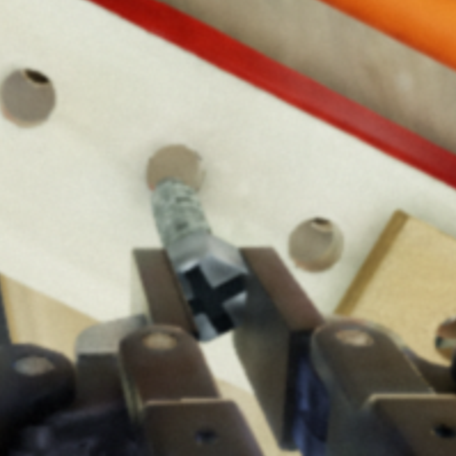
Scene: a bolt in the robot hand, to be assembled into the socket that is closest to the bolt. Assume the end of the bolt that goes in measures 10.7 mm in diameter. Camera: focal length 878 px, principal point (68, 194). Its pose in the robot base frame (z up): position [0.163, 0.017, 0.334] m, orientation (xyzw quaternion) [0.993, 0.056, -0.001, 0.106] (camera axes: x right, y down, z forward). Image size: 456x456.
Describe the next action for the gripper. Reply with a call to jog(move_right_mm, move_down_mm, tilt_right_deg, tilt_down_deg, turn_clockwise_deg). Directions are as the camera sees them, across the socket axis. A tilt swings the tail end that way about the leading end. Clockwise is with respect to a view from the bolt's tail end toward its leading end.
jog(1.9, -2.7, -3, -12, 0)
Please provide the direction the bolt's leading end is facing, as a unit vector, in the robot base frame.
[-0.07, 0.20, -0.98]
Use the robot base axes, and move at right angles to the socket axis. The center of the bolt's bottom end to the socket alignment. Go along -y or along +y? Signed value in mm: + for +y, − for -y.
2.9
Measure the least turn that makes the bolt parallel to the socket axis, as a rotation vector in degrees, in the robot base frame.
[-12, -4, 0]
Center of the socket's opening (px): (175, 173)
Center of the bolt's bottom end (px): (169, 189)
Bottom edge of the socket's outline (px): (174, 201)
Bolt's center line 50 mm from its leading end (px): (206, 296)
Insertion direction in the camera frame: [0.01, -0.21, 0.98]
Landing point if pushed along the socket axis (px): (167, 184)
